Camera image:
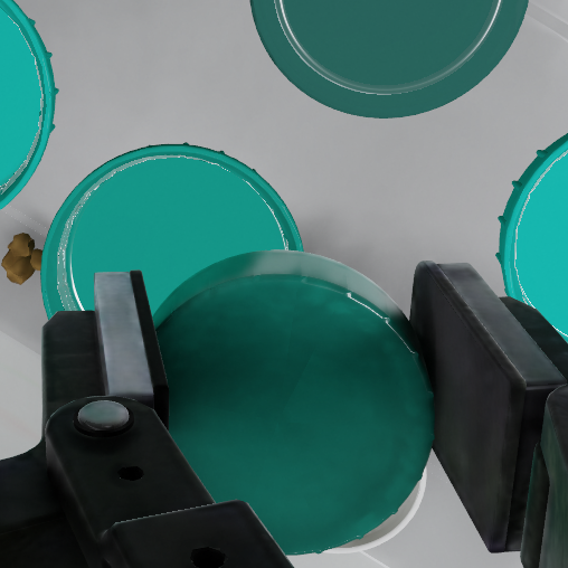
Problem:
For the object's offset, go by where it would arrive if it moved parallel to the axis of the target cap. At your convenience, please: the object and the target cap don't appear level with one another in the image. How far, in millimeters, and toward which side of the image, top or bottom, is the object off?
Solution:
Toward the bottom, 12.8 mm

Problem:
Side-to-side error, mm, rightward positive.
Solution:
16.6 mm

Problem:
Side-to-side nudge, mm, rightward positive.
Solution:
-16.6 mm

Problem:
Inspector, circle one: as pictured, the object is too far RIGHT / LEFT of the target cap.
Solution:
Right

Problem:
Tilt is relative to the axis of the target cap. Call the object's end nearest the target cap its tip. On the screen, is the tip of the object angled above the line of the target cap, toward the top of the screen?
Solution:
Yes
